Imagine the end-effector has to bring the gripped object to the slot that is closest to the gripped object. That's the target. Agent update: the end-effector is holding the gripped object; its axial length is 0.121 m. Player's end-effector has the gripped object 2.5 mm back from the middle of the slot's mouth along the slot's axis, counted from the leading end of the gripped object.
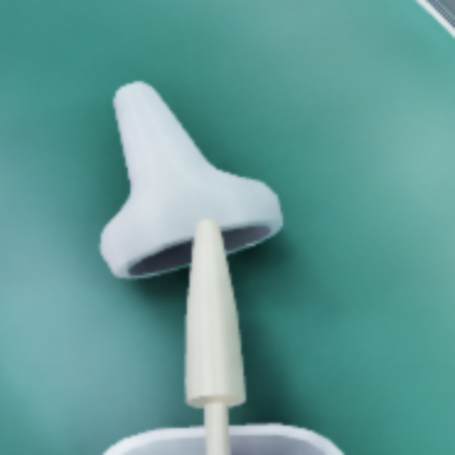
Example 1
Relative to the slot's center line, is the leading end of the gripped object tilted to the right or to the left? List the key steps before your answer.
Leading end at (207, 225)
30 mm back along its center line: (217, 446)
If it were straight, that would be at (286, 439)
The difference has a component of 66.3 px to the left
At about 8.49 px/mm, that's 66.3 / 8.49 = 7.8 mm
Its rear end leans asin(7.8 / 30) = 15° that way, so its leading end points to the right
=> right
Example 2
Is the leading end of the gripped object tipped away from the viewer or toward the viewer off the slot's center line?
away
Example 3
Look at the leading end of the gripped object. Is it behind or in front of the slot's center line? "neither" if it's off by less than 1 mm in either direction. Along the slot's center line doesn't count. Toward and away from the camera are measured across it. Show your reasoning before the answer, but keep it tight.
Leading end at (207, 225), slot at (200, 249)
Gap along the axis ≈ 2.5 mm
Pushed straight in, it lands at (200, 209)
Its miss has a component of 37.2 px toward the viewer
Scale that way ≈ 2.75 px/mm
Offset = 37.2 / 2.75 = 13.5 mm
=> in front
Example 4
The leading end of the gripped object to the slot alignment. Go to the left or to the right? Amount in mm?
left, 2.1 mm
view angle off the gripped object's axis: 58°
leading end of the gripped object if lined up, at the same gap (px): (205, 263)
